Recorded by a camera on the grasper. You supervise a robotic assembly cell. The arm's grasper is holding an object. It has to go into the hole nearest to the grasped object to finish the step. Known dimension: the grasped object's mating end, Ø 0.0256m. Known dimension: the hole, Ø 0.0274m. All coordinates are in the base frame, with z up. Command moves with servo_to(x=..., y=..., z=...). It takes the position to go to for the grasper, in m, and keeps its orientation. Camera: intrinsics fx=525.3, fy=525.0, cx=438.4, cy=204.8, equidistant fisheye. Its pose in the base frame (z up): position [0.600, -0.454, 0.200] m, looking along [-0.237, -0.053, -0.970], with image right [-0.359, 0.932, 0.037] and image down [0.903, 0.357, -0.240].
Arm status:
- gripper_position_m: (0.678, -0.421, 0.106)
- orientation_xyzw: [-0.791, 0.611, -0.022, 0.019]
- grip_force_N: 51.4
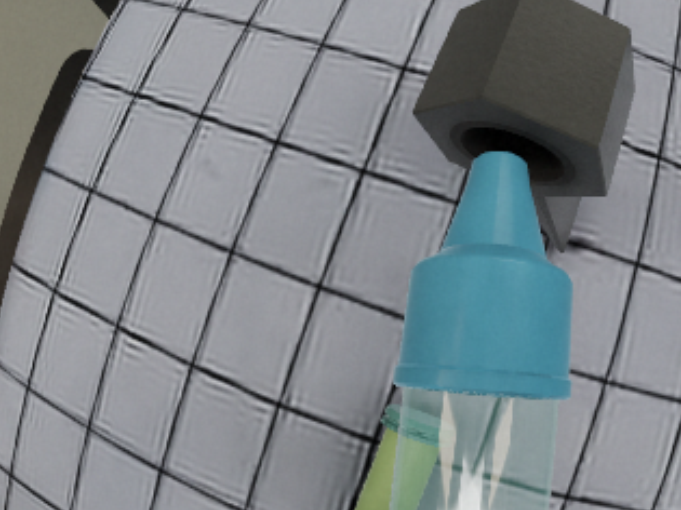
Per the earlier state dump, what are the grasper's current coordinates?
(0.678, -0.421, 0.106)
